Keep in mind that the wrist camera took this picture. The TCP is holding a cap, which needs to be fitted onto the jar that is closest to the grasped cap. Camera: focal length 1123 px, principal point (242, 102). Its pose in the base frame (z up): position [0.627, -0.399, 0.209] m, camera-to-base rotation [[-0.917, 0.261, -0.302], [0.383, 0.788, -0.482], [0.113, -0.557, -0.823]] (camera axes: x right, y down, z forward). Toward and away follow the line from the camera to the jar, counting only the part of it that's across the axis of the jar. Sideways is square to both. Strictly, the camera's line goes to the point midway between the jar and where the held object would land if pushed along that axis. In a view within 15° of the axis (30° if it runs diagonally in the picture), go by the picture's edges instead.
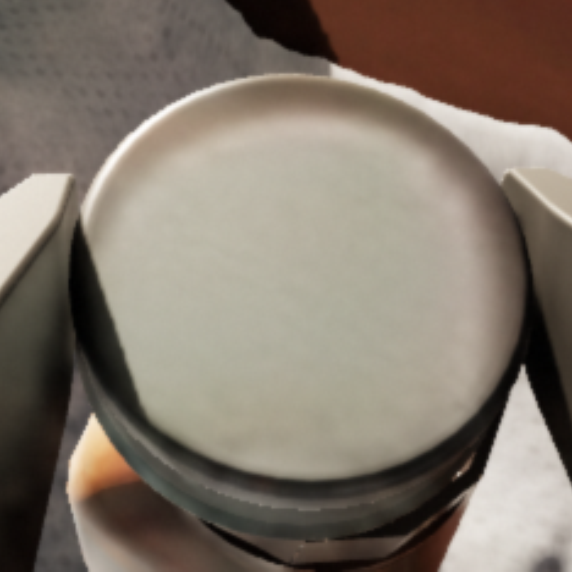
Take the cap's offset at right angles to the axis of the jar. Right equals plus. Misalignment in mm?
-4.9 mm
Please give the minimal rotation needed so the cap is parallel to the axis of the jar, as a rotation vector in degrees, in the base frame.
[-2, -3, 0]
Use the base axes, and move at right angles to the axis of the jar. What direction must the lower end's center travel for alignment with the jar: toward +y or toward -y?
+y
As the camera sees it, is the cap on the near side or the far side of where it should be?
the far side
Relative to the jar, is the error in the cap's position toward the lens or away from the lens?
Away from the lens
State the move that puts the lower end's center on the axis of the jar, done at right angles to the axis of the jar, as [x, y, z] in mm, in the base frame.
[-2.9, 4.1, 0.0]
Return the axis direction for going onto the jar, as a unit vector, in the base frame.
[0.00, 0.00, -1.00]
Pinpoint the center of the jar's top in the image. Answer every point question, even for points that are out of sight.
(331, 353)
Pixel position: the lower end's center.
(291, 317)
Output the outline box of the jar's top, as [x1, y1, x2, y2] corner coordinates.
[150, 195, 508, 543]
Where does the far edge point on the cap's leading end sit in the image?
(363, 153)
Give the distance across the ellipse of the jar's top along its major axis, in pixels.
369
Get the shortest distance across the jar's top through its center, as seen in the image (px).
331
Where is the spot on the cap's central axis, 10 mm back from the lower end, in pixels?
(300, 271)
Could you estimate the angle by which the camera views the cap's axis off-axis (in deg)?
24.7
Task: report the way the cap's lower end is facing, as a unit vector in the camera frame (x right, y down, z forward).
[-0.05, 0.57, 0.82]
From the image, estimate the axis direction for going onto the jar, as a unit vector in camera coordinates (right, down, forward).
[-0.11, 0.56, 0.82]
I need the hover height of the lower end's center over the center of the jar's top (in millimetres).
2.0
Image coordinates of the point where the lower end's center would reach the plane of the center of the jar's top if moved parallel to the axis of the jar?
(288, 325)
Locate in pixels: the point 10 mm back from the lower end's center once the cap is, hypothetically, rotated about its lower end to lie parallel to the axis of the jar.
(307, 273)
